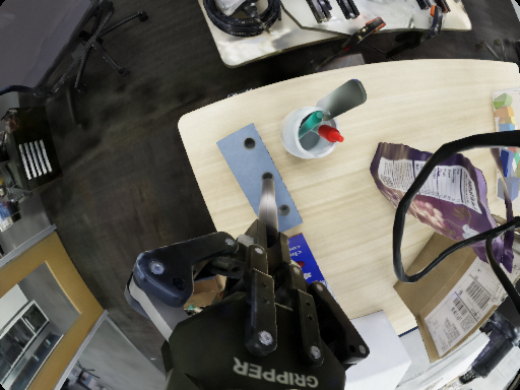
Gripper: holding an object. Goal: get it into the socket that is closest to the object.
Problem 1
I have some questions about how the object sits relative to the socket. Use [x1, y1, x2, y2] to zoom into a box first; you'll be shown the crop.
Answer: [200, 120, 310, 230]
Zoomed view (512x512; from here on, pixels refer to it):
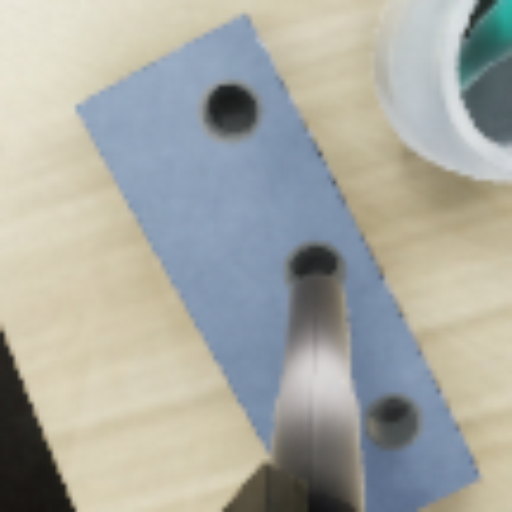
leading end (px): [317, 298]
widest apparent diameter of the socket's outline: 54 px
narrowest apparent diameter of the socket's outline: 52 px
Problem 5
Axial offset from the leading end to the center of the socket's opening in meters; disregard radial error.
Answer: Hard to tell from nearly end-on: probably 0.025 to 0.056 m. A look from the side would settle it.
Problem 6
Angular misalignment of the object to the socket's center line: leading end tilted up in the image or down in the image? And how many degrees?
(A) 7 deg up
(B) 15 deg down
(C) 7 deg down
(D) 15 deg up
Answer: A
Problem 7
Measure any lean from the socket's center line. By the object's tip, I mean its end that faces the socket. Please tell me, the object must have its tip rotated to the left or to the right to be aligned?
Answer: To the left.
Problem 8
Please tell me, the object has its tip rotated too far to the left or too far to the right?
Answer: Too far to the right.
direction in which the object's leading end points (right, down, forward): [0.04, -0.40, 0.92]
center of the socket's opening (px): [315, 271]
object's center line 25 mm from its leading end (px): [317, 335]
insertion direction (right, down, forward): [0.01, -0.29, 0.96]
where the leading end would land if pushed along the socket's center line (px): [314, 271]
